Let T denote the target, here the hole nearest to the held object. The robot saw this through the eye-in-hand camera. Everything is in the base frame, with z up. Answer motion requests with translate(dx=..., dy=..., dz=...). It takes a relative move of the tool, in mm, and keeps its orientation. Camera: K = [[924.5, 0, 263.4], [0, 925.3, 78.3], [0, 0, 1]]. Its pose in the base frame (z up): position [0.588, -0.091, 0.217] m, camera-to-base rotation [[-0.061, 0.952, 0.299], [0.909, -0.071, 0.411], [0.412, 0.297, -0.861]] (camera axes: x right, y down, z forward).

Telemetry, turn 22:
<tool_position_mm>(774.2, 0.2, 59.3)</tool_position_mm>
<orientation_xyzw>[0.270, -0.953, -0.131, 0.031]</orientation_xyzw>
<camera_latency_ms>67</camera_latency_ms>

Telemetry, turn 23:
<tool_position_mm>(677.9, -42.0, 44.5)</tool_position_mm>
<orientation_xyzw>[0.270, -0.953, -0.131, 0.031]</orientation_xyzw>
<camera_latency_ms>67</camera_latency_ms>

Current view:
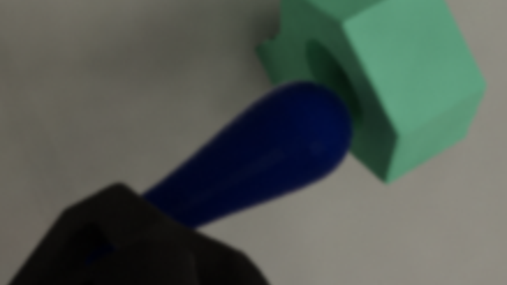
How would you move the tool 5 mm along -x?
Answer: translate(dx=-5.0, dy=0.0, dz=0.0)
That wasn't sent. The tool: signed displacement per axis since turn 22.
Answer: (-96.3, -42.2, -14.8)
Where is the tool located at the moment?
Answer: (677.9, -42.0, 44.5)
